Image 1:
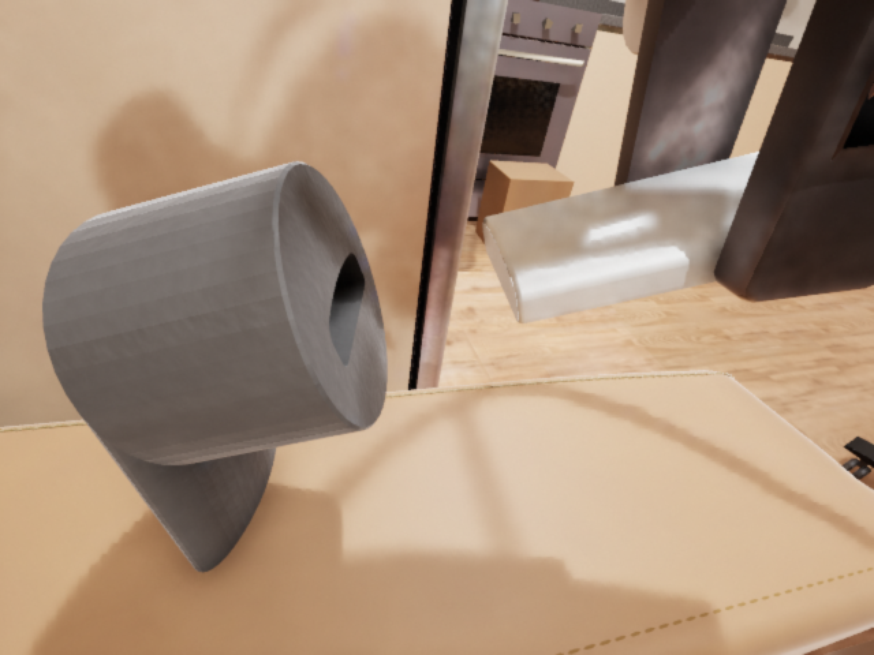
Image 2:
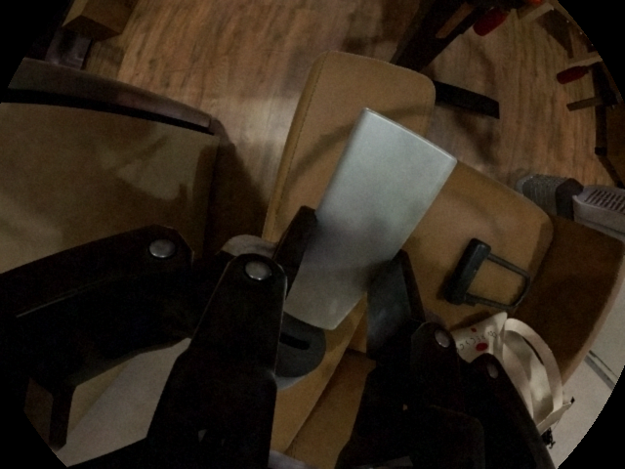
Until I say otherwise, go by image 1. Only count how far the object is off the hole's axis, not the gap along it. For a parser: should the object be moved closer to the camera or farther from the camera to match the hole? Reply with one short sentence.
It should be moved farther from the camera.

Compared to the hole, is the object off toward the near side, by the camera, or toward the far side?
Toward the near side, 3 mm.

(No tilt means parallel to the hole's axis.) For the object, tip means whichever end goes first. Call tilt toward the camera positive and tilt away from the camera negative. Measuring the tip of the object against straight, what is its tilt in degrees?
+2°

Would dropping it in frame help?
Yes
